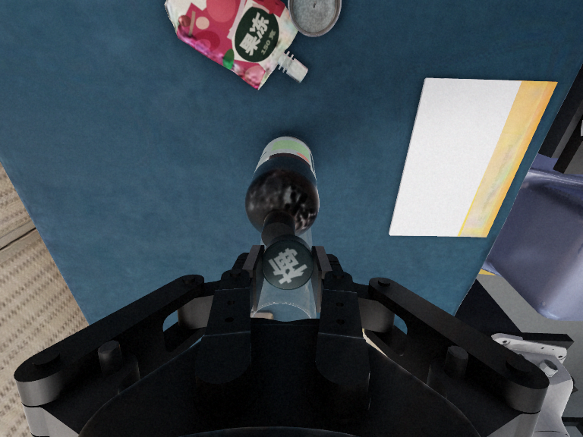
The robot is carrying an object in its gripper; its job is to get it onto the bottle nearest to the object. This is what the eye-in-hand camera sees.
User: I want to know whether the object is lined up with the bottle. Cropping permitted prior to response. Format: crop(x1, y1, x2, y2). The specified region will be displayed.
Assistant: crop(230, 200, 330, 300)
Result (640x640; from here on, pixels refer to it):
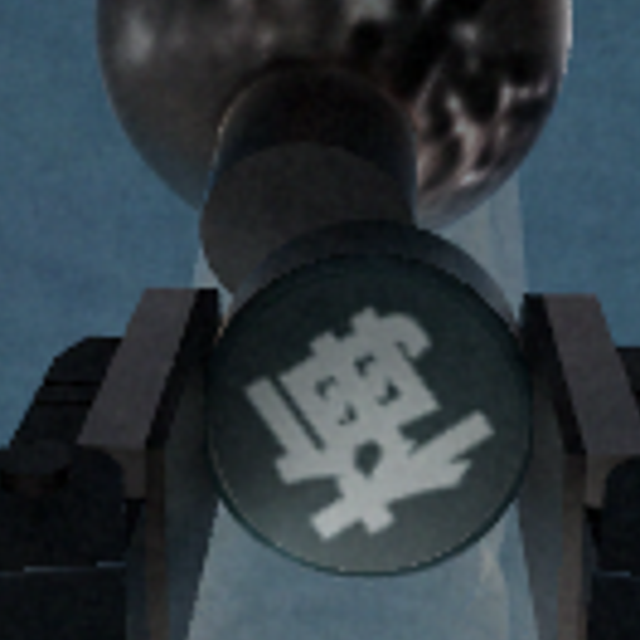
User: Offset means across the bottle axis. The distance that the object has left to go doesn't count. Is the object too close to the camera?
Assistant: Yes.
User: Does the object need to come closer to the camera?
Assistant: No.
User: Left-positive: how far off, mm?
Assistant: -7.4 mm
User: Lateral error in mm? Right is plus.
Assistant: 7.4 mm
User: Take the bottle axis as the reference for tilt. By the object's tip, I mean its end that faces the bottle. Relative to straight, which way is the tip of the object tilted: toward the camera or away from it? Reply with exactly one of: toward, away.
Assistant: away
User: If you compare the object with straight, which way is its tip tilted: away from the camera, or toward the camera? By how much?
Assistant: Away from the camera, 20.8 degrees
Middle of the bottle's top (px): (308, 236)
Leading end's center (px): (369, 371)
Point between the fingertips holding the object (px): (368, 415)
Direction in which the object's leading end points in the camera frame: [0.00, -0.16, 0.99]
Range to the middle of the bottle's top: 18.6 cm
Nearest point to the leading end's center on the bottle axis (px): (290, 398)
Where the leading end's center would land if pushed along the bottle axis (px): (377, 211)
